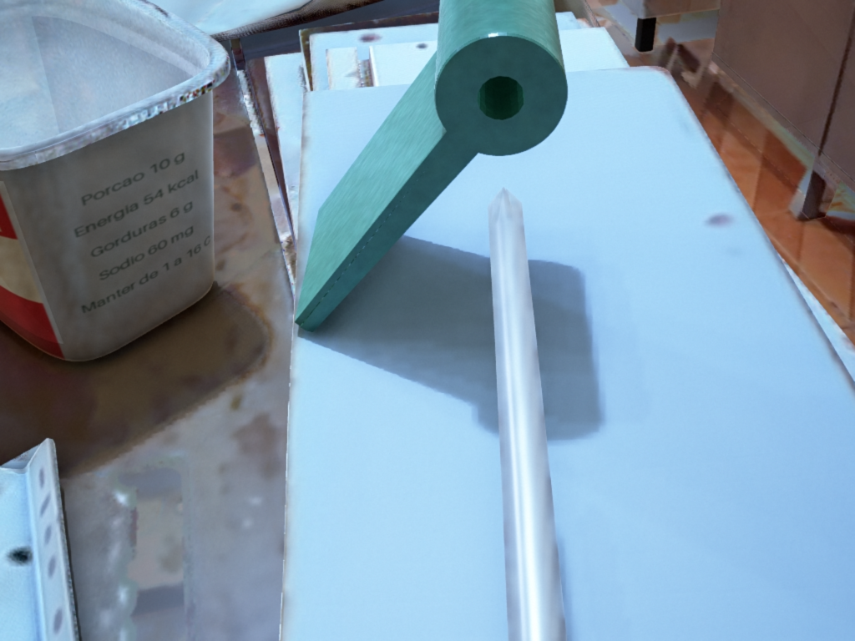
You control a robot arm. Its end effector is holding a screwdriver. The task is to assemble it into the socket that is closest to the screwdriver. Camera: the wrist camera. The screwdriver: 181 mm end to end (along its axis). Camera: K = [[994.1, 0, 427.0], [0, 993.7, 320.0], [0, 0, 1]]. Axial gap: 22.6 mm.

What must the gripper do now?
Swing the screwdriver's rear end 2 degrees away from the camera, pivoting on its leading end. Shift the screwdriver 3.2 mm towards the camera. Then guide it straight in.
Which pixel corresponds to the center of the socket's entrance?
[500, 98]
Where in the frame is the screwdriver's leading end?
[503, 189]
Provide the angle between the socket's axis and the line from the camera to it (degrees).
27
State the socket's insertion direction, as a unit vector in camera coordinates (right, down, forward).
[0.03, -0.63, 0.77]
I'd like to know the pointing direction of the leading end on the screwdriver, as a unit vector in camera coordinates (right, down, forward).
[0.03, -0.60, 0.80]
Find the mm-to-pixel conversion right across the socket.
6.2
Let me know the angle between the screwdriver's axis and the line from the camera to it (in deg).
29
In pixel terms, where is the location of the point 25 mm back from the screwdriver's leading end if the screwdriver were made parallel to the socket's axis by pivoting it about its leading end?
[508, 293]
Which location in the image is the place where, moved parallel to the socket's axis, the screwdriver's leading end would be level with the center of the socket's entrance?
[500, 116]
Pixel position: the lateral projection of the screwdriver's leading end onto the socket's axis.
[504, 169]
